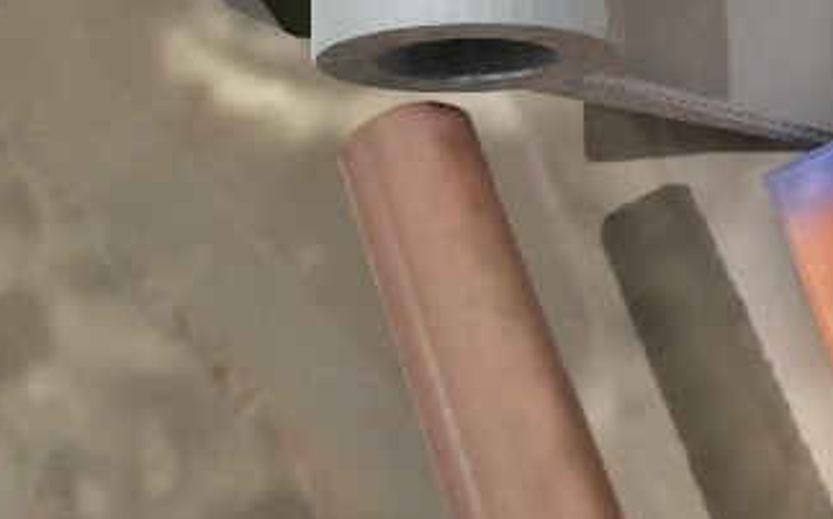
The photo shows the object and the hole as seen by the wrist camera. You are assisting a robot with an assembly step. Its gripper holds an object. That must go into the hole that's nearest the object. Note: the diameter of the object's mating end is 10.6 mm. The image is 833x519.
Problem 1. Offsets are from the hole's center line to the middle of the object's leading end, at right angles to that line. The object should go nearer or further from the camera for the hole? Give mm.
Nearer, 2.8 mm.
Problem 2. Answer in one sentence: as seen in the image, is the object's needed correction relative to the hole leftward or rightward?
Its needed correction is rightward.
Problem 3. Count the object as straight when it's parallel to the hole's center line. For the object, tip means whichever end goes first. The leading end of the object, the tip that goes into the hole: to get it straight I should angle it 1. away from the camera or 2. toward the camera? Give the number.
2
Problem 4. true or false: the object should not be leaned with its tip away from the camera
true
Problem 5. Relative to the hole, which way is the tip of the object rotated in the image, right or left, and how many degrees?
Left, 17 degrees
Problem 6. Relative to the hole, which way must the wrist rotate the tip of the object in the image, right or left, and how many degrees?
Right, 17 degrees
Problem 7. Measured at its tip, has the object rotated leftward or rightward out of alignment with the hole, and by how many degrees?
Leftward, 17°
